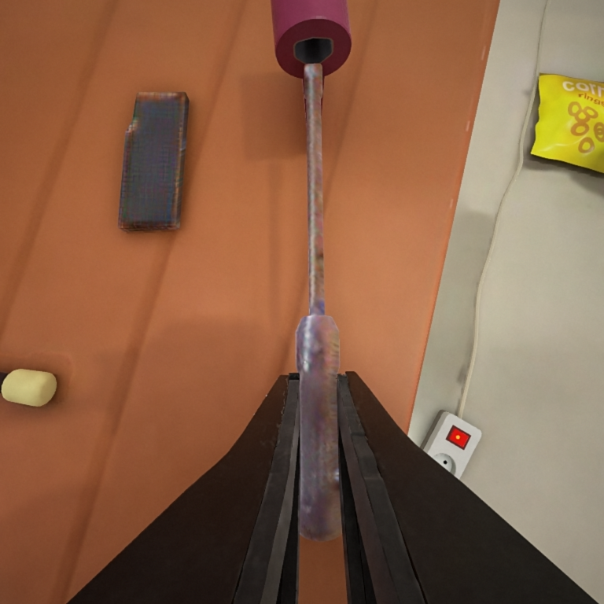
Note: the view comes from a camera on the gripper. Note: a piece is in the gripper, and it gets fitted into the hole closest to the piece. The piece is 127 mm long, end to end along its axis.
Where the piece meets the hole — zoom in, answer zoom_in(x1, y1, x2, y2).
zoom_in(240, 10, 380, 150)
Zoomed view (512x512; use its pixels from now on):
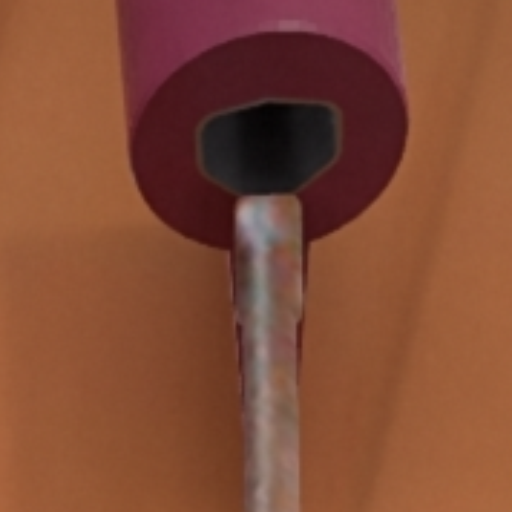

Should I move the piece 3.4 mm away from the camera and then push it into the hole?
Not yet. That move goes the wrong way. Swing the piece's tail end 4.3° right, pivoting on its leading end. Shift the piece 3.4 mm towards the camera. Then guide it straight in.
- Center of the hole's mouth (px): (269, 152)
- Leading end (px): (267, 203)
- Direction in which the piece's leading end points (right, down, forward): [-0.01, -0.99, 0.13]
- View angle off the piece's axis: 50.5°
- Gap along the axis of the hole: 1.4 mm
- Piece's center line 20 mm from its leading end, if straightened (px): (290, 437)
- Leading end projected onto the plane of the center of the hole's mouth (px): (265, 187)
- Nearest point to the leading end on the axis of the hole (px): (270, 169)
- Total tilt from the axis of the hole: 4.4°
